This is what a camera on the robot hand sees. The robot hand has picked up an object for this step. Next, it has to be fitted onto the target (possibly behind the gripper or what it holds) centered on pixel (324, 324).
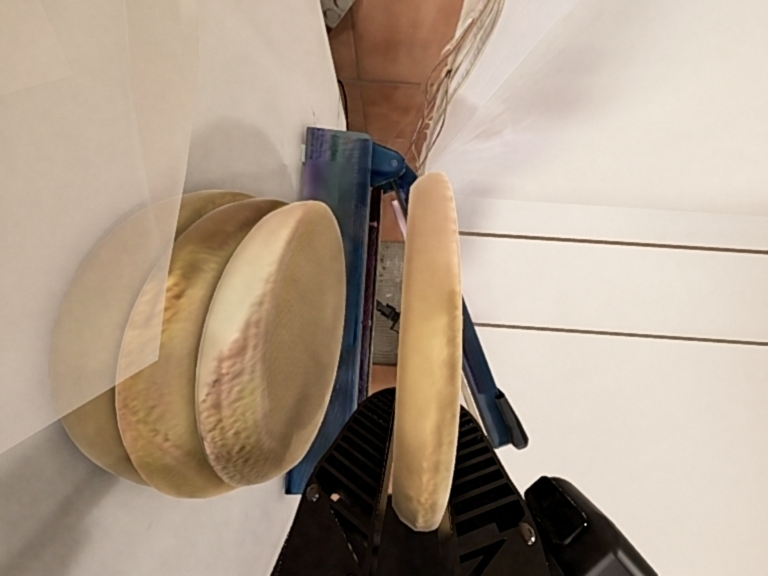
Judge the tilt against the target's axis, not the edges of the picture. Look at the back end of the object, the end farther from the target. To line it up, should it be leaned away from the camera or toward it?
Away

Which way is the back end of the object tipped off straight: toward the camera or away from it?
The back end is tipped toward the camera.

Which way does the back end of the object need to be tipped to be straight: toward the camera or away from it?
The back end needs to be tipped away from the camera.

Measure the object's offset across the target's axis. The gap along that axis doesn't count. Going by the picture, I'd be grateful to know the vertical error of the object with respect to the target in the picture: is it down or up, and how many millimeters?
Up, 1.1 mm

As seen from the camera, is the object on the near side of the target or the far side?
near

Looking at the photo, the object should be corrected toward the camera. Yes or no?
No
